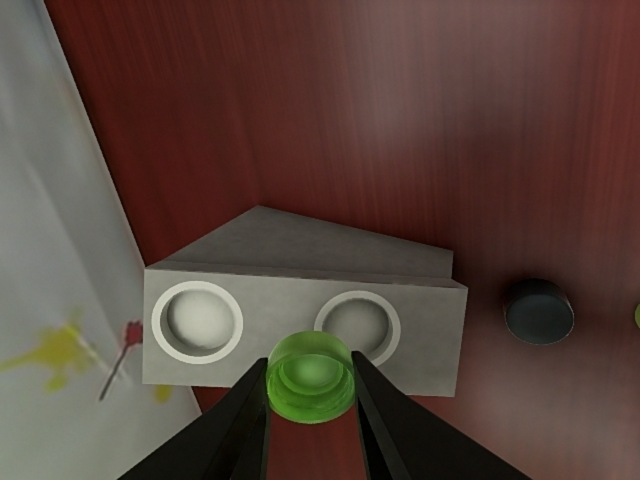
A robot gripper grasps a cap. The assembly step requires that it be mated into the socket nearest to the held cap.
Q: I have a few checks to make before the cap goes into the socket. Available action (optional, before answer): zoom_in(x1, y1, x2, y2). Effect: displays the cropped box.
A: zoom_in(190, 210, 440, 460)
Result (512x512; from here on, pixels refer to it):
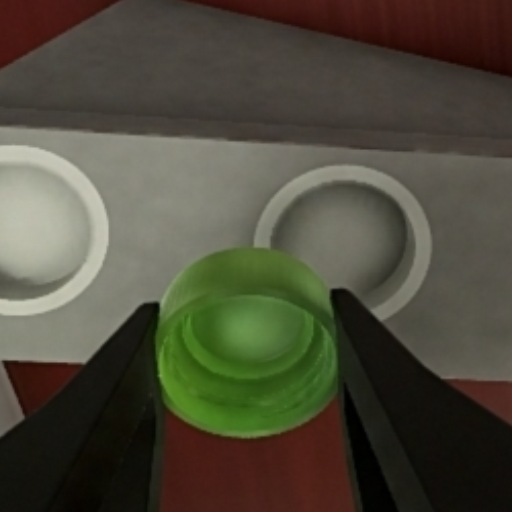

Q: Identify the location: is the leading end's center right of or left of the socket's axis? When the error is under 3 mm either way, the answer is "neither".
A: left

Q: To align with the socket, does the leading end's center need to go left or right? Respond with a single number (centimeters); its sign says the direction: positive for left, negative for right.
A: -2.10

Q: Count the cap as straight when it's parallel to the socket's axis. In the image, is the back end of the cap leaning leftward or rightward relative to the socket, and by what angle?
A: Leftward, 3°

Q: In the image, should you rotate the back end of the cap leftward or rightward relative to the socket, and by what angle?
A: Rightward, 3°

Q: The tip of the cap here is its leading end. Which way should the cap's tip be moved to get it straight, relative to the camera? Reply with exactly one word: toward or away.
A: away

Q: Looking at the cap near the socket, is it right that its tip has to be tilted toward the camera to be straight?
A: No

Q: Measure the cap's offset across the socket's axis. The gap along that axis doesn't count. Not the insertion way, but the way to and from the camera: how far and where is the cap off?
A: 5.1 mm too close to the camera

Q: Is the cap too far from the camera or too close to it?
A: Too close to the camera, by 5.1 mm.
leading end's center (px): (248, 313)
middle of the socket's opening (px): (343, 248)
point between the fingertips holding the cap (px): (247, 324)
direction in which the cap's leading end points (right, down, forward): [-0.04, -0.33, 0.94]
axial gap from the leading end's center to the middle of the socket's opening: 2.95 cm
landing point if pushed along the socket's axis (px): (244, 249)
